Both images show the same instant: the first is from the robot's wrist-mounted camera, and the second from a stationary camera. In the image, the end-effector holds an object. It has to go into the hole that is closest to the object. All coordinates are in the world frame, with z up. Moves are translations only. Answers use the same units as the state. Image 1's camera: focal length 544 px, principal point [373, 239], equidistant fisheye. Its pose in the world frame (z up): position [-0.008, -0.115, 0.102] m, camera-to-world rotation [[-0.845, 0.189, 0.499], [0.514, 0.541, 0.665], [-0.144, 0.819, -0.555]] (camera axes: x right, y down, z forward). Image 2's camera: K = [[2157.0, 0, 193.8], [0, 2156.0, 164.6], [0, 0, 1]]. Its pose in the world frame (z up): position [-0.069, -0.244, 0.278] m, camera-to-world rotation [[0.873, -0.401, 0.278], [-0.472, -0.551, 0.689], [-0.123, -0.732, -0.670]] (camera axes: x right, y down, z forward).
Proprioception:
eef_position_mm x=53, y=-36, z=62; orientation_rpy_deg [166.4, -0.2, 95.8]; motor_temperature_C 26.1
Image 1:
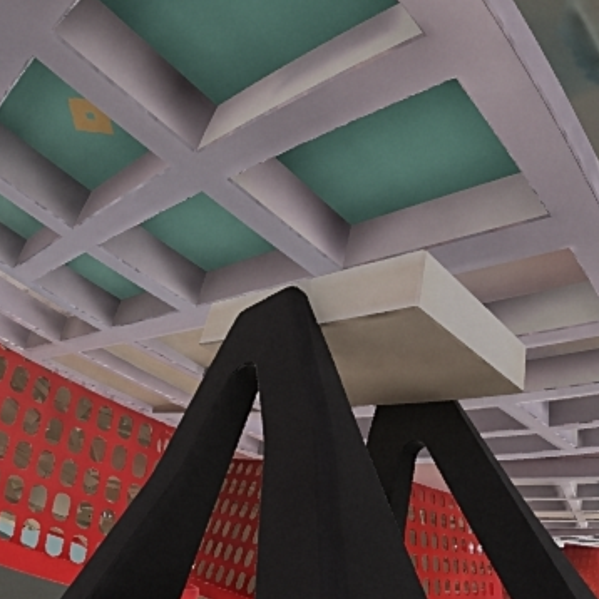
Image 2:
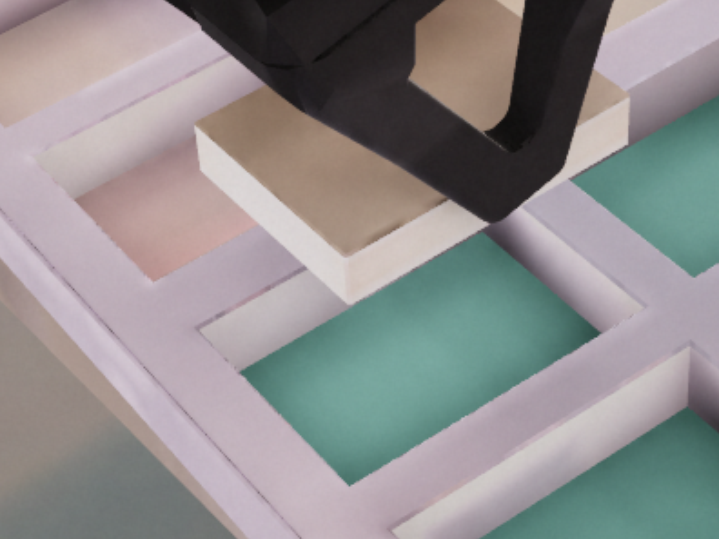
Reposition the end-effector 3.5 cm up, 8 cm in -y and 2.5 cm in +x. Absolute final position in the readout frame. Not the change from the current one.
x=78, y=-116, z=97
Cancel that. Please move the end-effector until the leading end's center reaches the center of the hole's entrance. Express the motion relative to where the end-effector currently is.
x=-5, y=-7, z=-26
